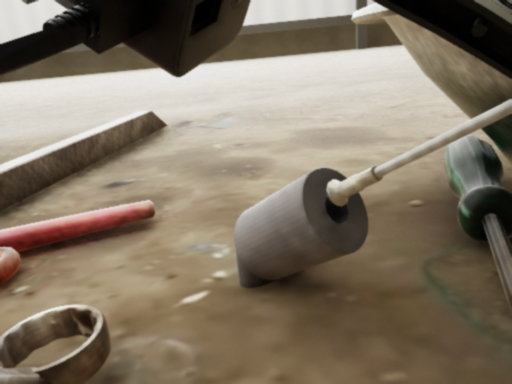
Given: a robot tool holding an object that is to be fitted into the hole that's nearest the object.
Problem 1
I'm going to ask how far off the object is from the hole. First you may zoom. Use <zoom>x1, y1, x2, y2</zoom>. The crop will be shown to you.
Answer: <zoom>280, 110, 410, 240</zoom>
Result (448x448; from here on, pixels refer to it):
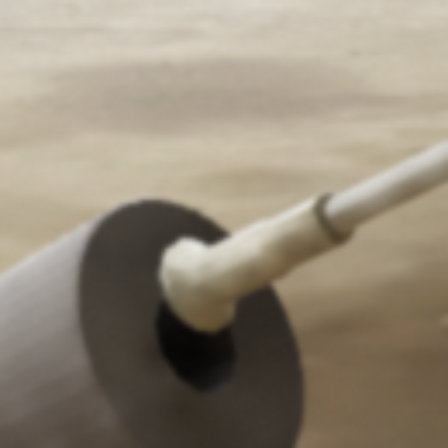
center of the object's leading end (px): [184, 292]
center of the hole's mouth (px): [196, 340]
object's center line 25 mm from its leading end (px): [398, 186]
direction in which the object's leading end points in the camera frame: [-0.58, 0.36, 0.73]
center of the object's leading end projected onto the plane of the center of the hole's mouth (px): [171, 299]
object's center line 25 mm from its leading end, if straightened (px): [395, 185]
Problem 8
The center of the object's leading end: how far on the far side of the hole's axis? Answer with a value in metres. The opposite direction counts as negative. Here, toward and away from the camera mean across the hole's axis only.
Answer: -0.0005
